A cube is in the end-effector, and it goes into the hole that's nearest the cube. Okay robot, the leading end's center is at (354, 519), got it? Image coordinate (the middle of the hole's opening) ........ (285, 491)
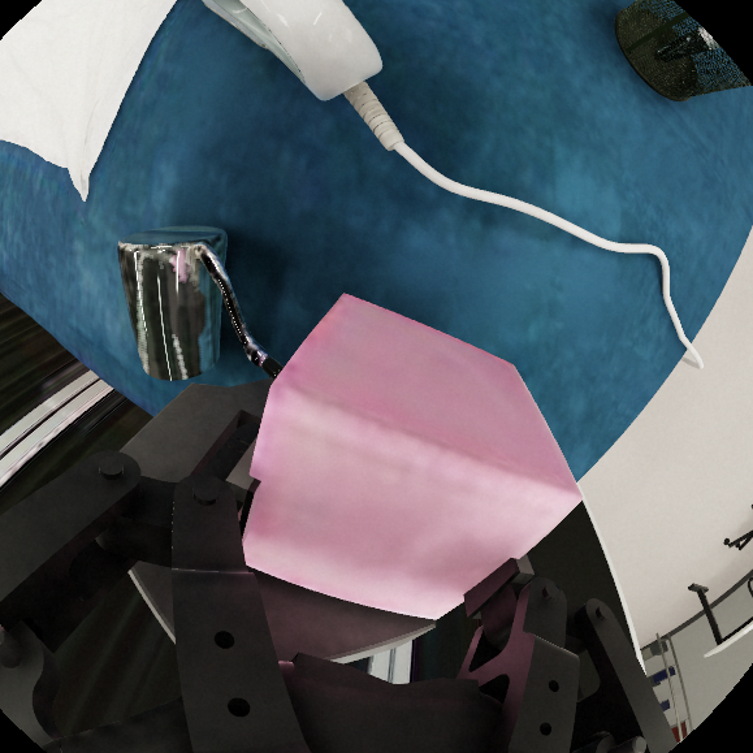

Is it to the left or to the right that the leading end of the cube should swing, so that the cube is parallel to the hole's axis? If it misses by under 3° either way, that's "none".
none

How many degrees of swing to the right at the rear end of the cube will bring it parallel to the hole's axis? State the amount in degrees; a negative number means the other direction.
0

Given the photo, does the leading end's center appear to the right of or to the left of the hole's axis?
right

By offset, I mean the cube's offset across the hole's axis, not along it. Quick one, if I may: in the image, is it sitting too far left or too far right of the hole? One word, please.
right
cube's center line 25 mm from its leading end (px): (380, 478)
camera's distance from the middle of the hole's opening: 13.3 cm
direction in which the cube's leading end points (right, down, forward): [-0.34, 0.81, 0.47]
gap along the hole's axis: 2.7 mm
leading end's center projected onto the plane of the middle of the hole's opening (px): (352, 523)
